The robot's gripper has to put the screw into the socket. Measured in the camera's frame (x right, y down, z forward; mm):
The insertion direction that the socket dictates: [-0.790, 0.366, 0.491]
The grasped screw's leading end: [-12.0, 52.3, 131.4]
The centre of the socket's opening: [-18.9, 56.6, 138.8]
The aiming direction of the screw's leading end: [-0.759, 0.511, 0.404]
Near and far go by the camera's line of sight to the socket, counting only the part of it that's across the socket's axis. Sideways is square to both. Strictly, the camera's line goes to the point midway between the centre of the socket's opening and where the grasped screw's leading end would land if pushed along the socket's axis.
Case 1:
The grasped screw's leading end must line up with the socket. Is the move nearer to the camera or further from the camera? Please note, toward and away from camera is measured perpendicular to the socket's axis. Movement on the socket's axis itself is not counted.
further

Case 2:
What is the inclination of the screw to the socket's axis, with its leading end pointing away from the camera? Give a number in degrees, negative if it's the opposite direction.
-2

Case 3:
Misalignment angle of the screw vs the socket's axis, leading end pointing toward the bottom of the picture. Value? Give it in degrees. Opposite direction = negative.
10
